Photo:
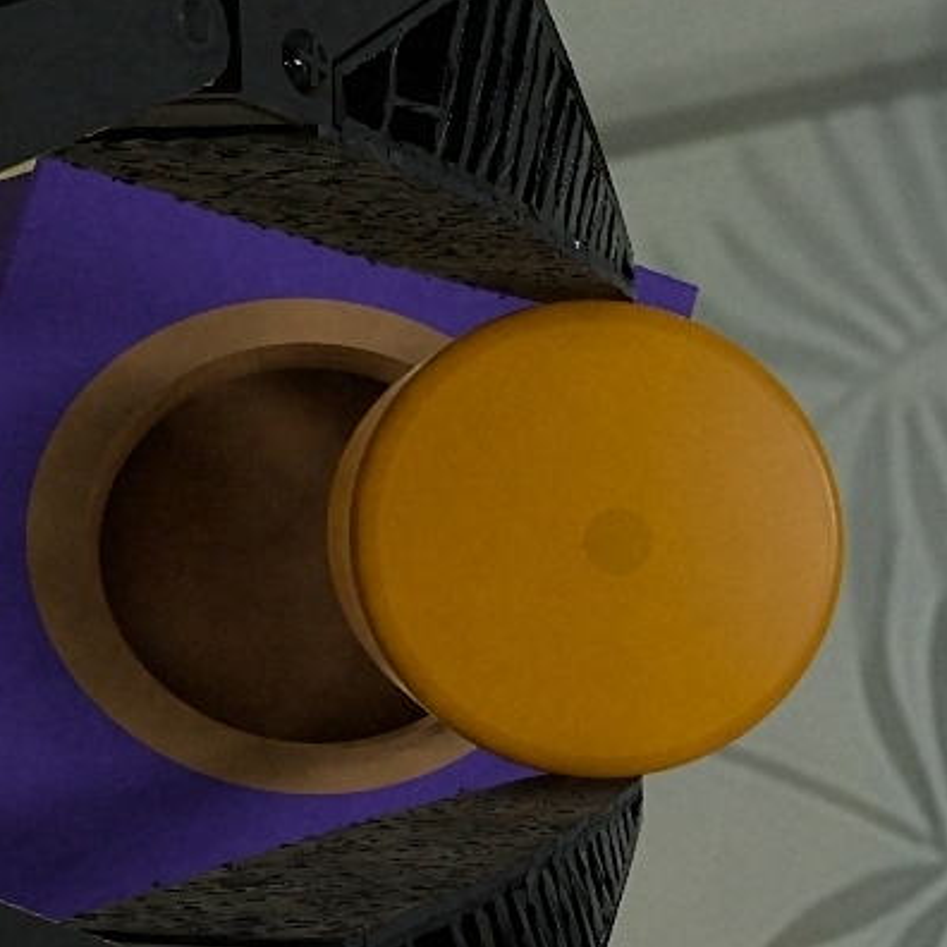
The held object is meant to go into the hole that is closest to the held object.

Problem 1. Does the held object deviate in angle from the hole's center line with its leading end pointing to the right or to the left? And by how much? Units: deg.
2 degrees left
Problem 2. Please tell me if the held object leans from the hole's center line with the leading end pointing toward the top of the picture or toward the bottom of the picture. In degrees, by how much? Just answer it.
4 degrees up
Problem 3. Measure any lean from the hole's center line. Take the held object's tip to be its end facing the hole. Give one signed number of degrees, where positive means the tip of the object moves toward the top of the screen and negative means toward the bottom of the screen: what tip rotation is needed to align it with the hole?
-4
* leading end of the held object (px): (555, 538)
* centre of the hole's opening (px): (326, 546)
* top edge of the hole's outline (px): (327, 343)
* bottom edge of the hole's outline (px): (326, 750)
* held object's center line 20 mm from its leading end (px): (587, 540)
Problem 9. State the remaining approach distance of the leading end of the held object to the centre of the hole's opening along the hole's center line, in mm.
Can't tell exactly from nearly end-on: roughly 13 to 40 mm. A look from the side would settle it.
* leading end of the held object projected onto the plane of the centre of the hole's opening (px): (527, 551)
